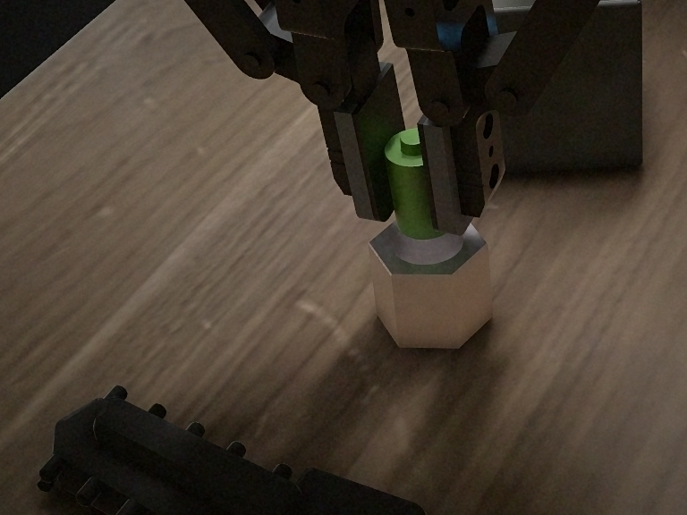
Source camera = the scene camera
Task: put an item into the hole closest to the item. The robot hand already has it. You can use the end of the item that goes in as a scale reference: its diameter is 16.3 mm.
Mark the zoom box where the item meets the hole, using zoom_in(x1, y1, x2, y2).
zoom_in(340, 60, 580, 300)
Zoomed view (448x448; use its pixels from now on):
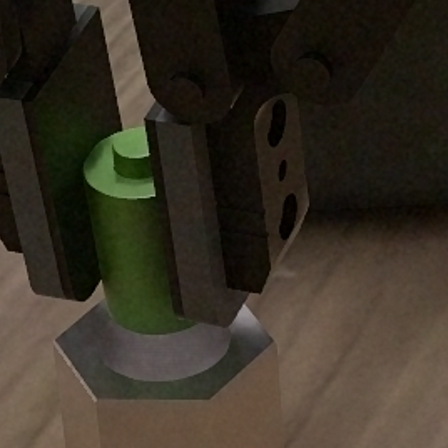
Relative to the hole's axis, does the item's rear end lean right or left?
Left
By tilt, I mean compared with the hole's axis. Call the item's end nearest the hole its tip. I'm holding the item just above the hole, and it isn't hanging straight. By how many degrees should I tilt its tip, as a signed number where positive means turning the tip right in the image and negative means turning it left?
-2.6°
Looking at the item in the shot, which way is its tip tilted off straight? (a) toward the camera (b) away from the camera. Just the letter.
b
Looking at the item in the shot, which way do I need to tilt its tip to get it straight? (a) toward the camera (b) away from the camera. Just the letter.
a
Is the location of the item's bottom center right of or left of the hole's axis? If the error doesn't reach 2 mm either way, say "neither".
neither
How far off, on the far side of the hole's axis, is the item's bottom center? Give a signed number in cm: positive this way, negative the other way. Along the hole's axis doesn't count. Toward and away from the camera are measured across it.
0.46
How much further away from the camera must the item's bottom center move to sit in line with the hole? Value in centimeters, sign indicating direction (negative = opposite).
-0.46
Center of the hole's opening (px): (163, 340)
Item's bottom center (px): (163, 299)
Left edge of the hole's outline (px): (96, 346)
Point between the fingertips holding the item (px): (150, 232)
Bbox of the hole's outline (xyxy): [97, 300, 230, 381]
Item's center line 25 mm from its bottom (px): (141, 159)
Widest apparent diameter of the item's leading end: 114 px
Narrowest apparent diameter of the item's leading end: 72 px
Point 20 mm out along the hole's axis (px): (152, 224)
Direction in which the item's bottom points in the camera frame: [0.15, 0.75, 0.64]
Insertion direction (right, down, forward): [0.11, 0.79, 0.60]
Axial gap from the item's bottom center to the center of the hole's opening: 0.39 cm
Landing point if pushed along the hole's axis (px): (165, 321)
